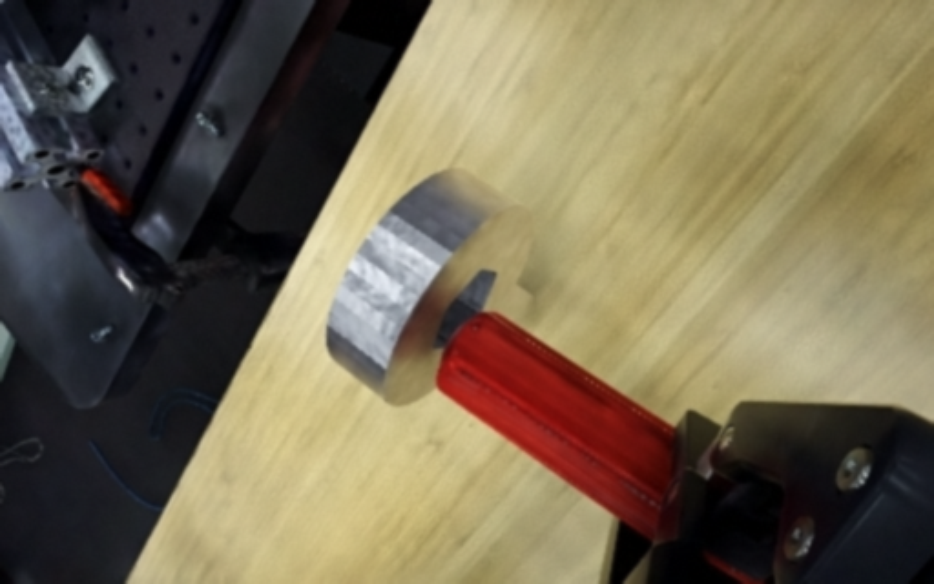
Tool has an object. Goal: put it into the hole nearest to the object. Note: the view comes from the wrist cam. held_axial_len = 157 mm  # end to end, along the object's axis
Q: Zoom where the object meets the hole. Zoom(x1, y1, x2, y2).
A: zoom(350, 134, 800, 584)
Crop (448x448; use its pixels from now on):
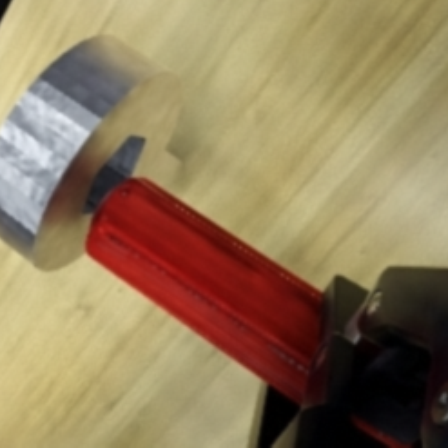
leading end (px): [101, 205]
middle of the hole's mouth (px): [114, 175]
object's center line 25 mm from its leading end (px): [174, 254]
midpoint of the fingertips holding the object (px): [330, 347]
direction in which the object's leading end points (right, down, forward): [-0.81, -0.52, 0.28]
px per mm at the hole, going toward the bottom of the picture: 3.4
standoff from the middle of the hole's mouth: 2.9 mm
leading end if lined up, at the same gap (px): [122, 181]
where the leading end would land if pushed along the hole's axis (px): [93, 199]

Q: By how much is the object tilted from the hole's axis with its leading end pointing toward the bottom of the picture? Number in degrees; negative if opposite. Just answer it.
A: 2

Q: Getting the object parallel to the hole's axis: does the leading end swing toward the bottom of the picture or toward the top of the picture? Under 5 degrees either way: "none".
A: none

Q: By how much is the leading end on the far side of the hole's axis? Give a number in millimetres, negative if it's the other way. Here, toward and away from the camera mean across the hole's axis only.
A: -2.9

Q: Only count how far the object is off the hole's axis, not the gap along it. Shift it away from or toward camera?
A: Away

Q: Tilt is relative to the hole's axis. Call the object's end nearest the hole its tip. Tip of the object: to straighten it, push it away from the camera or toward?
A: Away

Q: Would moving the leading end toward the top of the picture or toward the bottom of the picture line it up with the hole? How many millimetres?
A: 9.3 mm up

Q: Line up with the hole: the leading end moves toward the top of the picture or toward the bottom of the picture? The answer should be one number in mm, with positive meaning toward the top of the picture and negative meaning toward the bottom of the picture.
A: 9.3
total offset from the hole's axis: 9.7 mm
